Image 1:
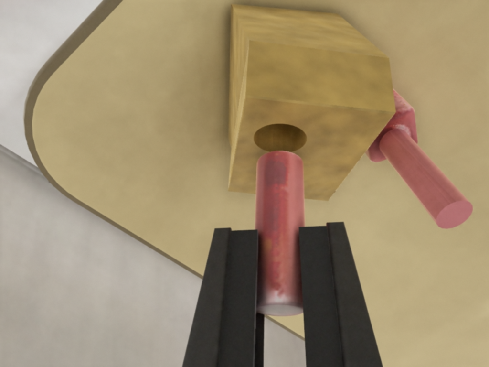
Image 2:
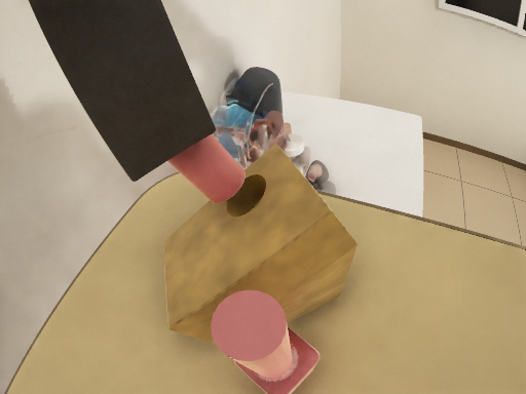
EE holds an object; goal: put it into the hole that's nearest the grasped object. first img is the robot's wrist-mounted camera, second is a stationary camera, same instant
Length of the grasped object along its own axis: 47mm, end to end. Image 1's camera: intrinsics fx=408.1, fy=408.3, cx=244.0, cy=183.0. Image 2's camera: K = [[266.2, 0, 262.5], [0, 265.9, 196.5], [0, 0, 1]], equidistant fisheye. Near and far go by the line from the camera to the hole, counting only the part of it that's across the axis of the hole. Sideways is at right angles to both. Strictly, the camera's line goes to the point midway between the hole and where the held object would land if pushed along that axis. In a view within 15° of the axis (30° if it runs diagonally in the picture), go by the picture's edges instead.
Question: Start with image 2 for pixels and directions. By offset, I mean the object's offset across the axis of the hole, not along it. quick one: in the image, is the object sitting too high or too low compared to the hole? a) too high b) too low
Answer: b
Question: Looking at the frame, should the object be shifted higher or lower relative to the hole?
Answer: Higher
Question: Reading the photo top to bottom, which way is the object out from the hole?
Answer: Toward the bottom
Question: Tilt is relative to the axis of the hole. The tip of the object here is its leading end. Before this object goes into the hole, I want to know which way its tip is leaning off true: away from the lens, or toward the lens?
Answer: Away from the lens
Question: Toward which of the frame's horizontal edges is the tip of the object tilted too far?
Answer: Toward the bottom edge
